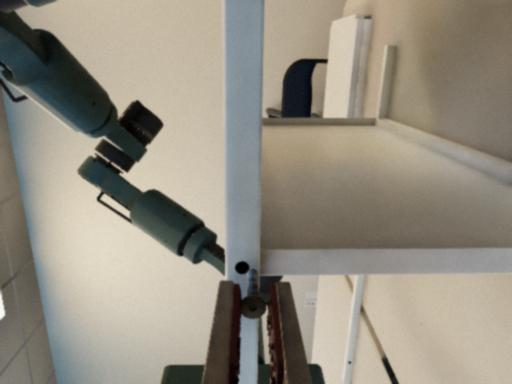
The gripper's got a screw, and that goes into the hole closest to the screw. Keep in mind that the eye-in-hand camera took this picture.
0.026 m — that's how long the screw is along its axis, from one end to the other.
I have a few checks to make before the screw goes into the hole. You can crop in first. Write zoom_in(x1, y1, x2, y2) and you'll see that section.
zoom_in(210, 220, 310, 320)
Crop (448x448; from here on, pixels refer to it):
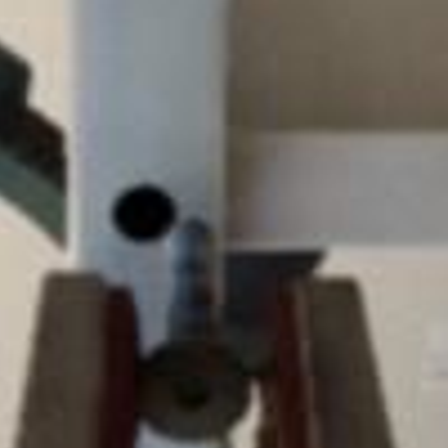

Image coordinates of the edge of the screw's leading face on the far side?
(190, 258)

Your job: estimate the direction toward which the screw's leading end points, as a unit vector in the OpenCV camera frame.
[-0.02, -0.32, 0.95]

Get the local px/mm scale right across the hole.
10.1

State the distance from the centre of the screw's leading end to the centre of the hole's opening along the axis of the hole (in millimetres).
1.9 mm

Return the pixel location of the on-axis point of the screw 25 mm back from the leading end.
(192, 388)

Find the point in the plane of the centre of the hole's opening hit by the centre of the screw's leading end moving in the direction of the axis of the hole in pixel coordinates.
(189, 227)

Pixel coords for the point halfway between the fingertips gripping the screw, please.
(198, 364)

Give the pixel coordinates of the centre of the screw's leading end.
(189, 236)

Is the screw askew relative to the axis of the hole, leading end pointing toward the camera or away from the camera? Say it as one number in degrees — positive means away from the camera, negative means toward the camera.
-1

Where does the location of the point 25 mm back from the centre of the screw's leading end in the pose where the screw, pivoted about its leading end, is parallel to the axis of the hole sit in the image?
(195, 382)

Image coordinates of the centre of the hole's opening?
(144, 213)

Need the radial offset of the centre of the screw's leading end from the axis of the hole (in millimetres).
4.7 mm

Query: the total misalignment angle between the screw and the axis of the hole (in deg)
2 degrees
